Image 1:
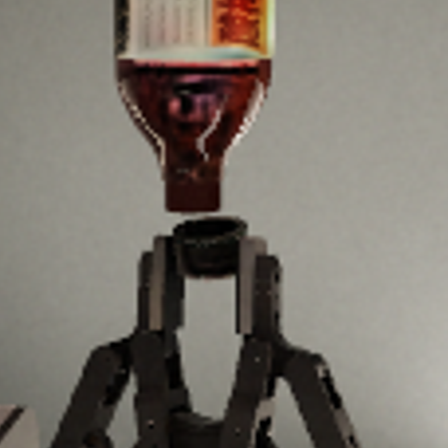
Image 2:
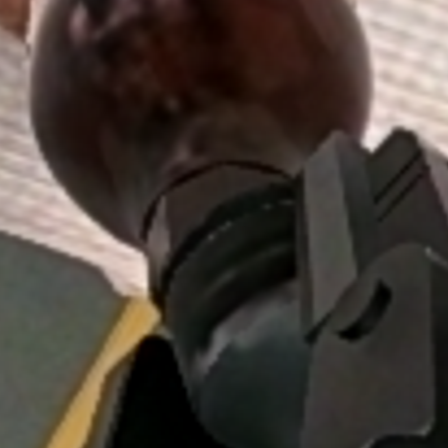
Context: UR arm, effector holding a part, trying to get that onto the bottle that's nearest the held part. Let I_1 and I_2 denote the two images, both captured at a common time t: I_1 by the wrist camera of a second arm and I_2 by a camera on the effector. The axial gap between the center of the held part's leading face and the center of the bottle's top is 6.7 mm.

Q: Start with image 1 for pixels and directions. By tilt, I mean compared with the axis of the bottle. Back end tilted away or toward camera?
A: away

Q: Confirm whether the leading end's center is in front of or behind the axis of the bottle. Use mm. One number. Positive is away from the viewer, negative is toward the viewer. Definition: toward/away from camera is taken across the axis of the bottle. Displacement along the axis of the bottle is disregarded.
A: -4

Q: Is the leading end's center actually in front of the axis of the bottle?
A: yes

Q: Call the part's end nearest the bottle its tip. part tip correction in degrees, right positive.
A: 4.9

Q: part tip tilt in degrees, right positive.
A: -4.9

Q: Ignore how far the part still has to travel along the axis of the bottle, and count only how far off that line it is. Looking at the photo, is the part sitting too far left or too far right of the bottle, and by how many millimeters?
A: Too far right, 7 mm
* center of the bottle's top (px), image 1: (192, 208)
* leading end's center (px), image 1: (209, 227)
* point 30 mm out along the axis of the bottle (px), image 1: (193, 281)
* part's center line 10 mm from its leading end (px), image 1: (212, 251)
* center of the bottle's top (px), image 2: (242, 289)
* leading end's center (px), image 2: (276, 277)
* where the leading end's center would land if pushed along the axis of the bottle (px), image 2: (268, 243)
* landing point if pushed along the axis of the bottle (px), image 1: (209, 211)
